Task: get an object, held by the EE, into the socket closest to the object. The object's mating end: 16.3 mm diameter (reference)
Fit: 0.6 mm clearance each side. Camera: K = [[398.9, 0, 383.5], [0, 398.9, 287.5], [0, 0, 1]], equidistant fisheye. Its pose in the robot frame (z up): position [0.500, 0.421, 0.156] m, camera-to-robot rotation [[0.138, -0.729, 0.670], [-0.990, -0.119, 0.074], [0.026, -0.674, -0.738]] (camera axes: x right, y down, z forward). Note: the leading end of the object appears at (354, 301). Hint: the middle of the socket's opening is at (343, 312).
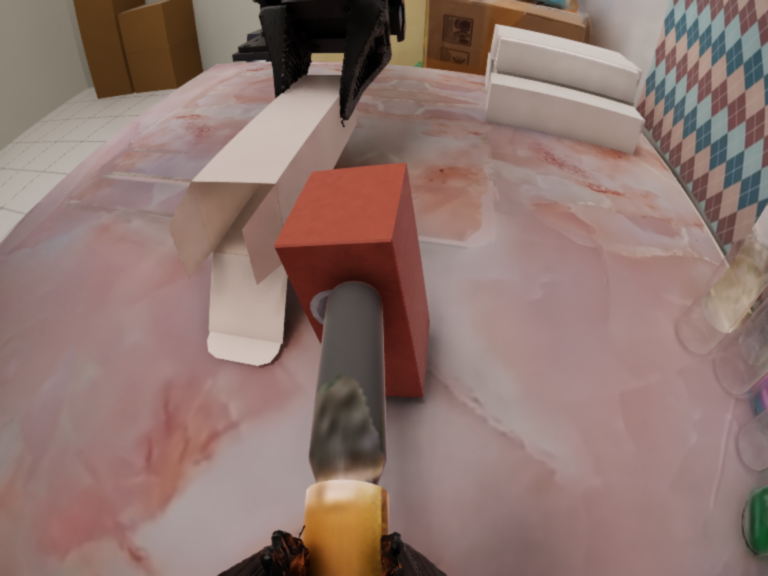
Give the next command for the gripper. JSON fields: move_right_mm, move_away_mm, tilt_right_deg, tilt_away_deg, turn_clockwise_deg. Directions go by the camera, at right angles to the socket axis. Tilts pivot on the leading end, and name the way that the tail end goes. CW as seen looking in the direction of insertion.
{"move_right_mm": -2.5, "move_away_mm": 10.0, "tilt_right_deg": -7, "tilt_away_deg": 10, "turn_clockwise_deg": 0}

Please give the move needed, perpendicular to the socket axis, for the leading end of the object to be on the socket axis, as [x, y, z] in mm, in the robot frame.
[0.0, 4.4, -9.4]

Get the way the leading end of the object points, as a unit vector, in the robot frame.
[0.98, 0.15, -0.15]

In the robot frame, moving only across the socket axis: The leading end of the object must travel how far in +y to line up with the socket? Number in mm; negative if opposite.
4.4

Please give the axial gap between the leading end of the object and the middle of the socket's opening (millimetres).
2.5 mm

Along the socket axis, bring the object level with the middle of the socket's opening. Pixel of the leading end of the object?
(356, 295)

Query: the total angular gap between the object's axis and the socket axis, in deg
12 degrees
